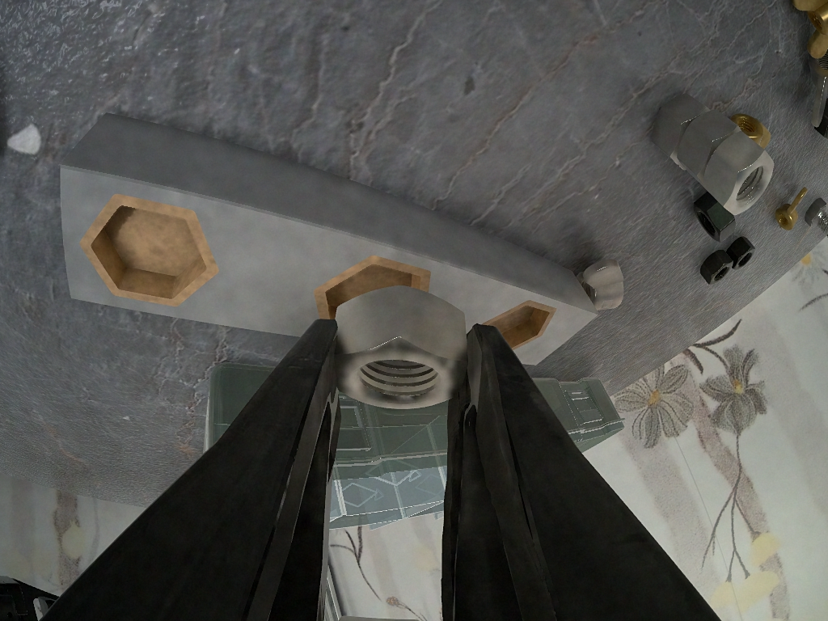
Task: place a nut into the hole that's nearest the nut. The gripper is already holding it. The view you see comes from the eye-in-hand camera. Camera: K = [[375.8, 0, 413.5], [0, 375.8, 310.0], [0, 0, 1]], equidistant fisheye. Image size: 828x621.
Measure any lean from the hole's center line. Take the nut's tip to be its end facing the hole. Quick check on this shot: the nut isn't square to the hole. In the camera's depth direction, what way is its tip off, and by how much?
Away from the camera, 3°
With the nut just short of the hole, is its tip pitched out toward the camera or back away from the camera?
Back away from the camera
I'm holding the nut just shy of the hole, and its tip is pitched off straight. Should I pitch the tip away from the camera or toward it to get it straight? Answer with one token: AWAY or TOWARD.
TOWARD
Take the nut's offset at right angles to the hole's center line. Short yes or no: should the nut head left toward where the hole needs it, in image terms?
Yes
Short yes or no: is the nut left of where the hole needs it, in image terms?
No
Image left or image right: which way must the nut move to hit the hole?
Image left
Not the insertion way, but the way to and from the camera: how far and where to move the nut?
17.5 mm farther from the camera
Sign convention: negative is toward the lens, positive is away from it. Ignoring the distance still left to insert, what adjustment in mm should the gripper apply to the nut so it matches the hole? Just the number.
17.5
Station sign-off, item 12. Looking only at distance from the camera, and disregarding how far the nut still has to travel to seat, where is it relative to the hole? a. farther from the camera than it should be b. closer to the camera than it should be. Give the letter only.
b
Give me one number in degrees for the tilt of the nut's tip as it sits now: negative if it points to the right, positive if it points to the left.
-16°
